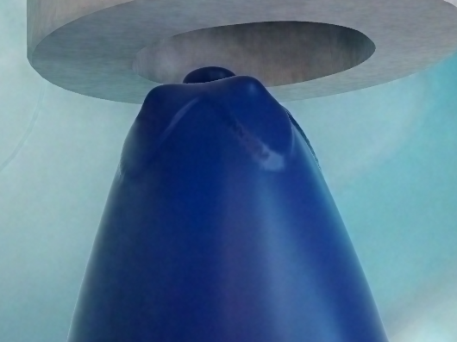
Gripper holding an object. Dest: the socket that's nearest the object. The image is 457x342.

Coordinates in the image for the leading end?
[209, 74]
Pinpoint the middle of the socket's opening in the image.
[253, 60]
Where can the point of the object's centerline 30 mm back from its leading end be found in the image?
[225, 318]
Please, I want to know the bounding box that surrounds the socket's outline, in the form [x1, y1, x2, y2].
[132, 21, 375, 89]
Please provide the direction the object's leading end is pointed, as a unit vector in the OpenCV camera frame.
[-0.09, -0.89, 0.45]
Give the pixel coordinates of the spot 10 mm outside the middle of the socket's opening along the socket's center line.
[260, 141]
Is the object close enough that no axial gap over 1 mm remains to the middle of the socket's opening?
yes
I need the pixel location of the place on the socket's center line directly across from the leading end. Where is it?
[254, 63]
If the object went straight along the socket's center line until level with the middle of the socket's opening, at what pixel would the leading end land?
[209, 70]
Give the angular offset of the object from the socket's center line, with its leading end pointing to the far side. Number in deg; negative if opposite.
14
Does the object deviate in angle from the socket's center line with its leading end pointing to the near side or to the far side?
far side
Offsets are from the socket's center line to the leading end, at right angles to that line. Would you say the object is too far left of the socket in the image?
Yes
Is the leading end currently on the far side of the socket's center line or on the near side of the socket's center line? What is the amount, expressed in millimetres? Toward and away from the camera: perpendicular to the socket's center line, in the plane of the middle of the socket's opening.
far side, 4 mm
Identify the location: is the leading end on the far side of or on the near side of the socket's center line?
far side
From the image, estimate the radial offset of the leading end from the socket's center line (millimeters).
7 mm
